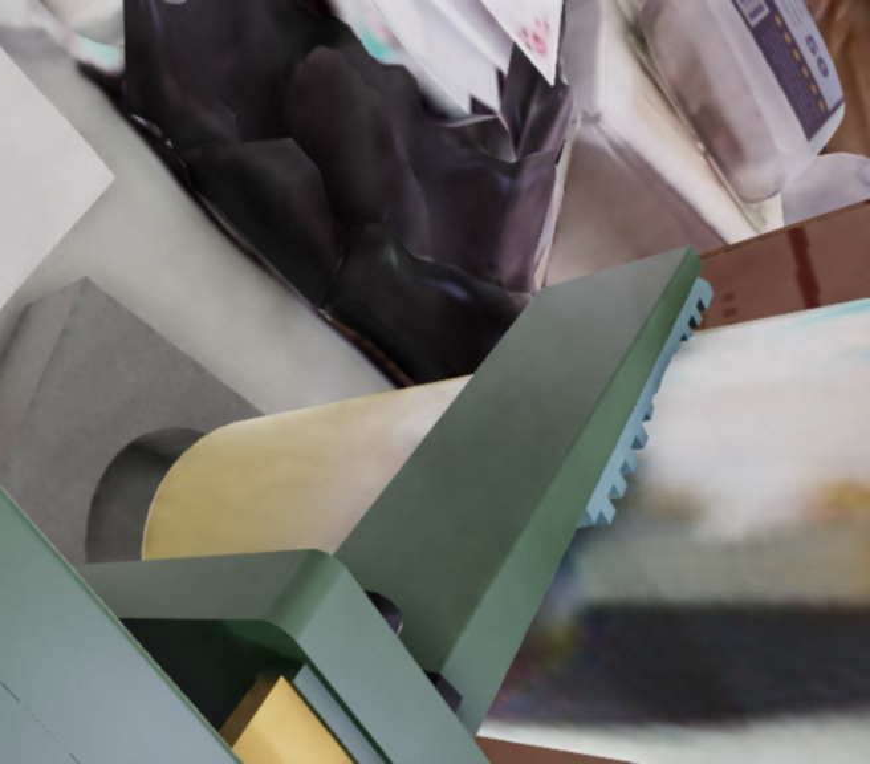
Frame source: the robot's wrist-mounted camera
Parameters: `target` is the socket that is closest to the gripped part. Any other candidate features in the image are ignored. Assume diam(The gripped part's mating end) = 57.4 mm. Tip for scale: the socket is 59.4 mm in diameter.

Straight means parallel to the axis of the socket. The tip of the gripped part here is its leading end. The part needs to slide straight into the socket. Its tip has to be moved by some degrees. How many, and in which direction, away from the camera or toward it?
9 degrees, toward the camera.
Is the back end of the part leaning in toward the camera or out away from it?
toward
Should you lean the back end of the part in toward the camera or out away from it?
away
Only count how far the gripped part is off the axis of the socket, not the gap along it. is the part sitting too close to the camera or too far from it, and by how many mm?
too close to the camera, 5 mm
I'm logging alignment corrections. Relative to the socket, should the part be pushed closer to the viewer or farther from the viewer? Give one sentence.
It should be pushed farther from the viewer.
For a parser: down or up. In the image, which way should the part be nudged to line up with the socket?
up
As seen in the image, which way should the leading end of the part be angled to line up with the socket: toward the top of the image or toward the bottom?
bottom
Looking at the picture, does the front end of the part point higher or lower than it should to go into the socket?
higher
